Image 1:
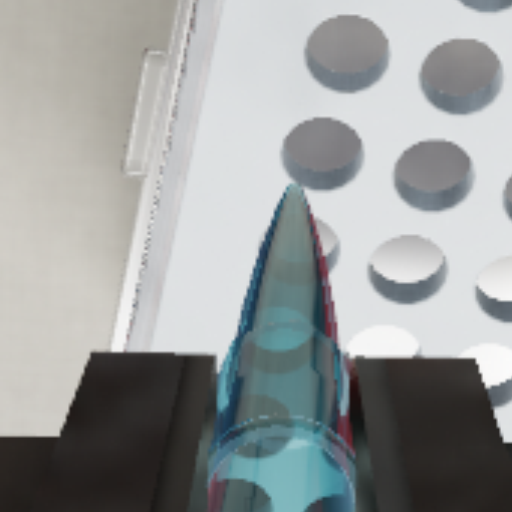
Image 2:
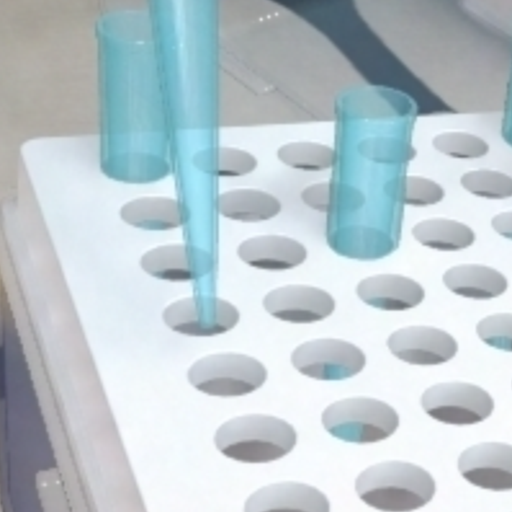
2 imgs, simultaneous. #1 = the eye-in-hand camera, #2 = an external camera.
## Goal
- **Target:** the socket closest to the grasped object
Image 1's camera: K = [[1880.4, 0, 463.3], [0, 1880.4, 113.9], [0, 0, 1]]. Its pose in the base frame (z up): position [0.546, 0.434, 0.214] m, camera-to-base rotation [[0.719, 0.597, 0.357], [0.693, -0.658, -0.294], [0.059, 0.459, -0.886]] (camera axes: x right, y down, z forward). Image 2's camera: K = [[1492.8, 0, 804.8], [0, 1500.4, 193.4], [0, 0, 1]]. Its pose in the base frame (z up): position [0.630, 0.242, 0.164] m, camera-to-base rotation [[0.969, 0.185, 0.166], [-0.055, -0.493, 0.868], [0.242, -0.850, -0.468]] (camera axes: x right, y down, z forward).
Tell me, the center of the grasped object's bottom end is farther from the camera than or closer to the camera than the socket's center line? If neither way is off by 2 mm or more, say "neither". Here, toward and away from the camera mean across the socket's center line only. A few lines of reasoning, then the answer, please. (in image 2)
Image 2: leading end at (207, 324), socket at (227, 372)
Image 1: leading end at (294, 190), socket at (322, 154)
Let g be the gap along the axis, d the offset away from image 2's camera, and s the offset to the right in image 2
s ≈ -2.2 mm
In image 2 it looks 4.7 mm out along the axis: 0.79 g + 0.61 d + 0.01 s = 4.7
In image 1 it looks 3.2 mm out along the axis: 0.48 g - 0.77 d + 0.41 s = 3.2
Solving: g = 6.8 mm, d = -1.1 mm
Answer: neither
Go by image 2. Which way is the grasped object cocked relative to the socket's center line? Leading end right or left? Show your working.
Leading end at (207, 324)
30 mm back along its center line: (185, 30)
If it were straight, that would be at (225, 58)
The difference has a component of 43.7 px left
At about 11.57 px/mm, that's 43.7 / 11.57 = 3.8 mm
Its rear end leans asin(3.8 / 30) = 7° that way, so its leading end points right
Answer: right
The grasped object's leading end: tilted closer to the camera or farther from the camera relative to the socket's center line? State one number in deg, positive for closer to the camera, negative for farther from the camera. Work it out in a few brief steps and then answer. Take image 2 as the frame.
If it were straight, the grasped object would be seen about 54° from end-on
It's seen about 69° from end-on
Its rear end leans 69 - 54 = 15° farther from the camera, so its leading end points closer to the camera
Answer: 15
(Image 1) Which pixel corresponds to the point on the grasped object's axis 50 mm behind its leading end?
(285, 374)
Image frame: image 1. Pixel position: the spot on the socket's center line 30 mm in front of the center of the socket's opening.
(320, 338)
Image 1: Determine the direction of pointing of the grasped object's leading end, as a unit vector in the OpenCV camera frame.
[-0.08, -0.19, 0.98]
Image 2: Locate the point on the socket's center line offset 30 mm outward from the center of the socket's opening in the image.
(246, 119)
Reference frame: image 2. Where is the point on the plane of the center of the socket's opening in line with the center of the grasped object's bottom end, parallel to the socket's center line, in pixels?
(203, 378)
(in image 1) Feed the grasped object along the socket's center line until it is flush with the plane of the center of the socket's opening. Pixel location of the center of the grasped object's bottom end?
(296, 153)
